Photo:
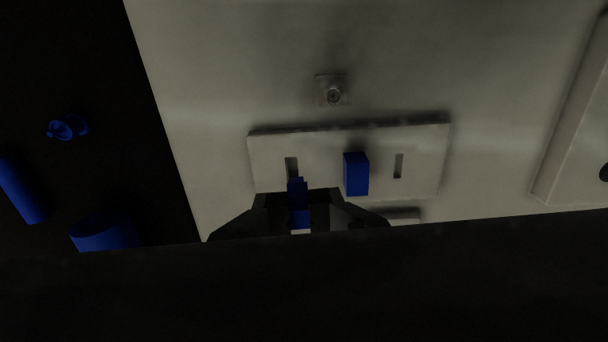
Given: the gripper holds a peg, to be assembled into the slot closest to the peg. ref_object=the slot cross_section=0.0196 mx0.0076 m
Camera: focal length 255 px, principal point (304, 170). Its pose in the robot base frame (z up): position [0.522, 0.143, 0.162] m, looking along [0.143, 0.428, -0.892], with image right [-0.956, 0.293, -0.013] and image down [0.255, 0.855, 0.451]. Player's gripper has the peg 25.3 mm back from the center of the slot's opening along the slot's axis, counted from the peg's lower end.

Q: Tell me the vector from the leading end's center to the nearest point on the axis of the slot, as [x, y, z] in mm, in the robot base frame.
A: [4.5, -1.0, 0.0]
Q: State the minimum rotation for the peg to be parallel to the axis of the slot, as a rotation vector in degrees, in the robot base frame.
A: [-2, 4, 0]
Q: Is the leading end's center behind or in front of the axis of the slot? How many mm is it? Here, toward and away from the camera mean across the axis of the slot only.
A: 1 mm in front
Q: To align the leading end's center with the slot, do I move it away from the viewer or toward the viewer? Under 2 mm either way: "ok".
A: ok
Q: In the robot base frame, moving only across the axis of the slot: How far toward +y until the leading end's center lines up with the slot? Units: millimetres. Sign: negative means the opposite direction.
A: -1
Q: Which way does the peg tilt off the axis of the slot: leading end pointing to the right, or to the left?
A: left
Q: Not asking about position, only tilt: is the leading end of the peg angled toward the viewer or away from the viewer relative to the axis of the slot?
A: away
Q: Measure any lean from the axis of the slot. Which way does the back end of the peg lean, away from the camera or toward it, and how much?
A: Toward the camera, 4 degrees.
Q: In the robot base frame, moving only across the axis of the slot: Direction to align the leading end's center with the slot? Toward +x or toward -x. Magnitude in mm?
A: 4 mm +x
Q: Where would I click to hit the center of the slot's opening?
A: (292, 171)
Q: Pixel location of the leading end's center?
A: (298, 192)
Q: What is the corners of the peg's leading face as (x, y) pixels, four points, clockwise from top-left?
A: (290, 177), (303, 176), (305, 207), (293, 208)
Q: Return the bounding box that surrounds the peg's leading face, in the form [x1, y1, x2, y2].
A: [290, 176, 305, 208]
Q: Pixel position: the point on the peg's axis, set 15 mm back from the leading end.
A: (299, 207)
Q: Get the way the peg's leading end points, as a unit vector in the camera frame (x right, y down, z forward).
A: [-0.04, -0.39, 0.92]
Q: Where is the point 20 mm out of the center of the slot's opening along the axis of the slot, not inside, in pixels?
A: (290, 188)
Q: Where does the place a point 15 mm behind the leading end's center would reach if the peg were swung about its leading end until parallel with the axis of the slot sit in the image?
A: (297, 209)
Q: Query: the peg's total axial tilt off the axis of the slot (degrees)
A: 5
